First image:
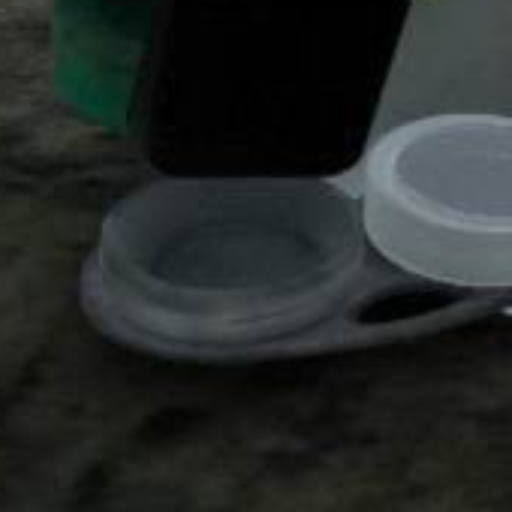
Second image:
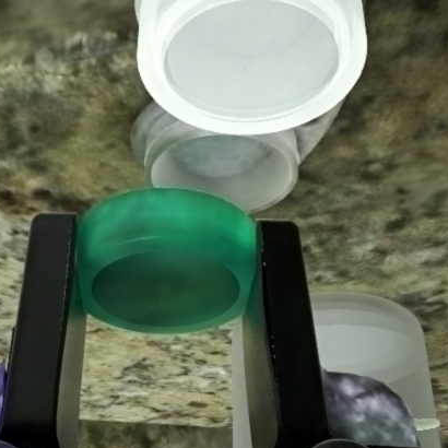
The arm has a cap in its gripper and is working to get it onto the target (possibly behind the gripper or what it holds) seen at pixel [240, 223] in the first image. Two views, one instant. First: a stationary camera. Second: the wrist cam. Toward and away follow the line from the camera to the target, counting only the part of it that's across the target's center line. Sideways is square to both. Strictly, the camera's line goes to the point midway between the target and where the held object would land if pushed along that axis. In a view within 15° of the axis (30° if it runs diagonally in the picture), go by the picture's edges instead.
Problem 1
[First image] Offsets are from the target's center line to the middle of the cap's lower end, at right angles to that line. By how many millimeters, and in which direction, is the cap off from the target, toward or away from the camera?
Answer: 9.0 mm away from the camera

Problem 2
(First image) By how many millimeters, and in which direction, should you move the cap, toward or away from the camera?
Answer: 9.0 mm toward the camera

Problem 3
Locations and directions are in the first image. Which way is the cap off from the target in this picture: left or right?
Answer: left

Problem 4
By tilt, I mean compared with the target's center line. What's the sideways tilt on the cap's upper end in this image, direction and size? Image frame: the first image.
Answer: Right, 6°
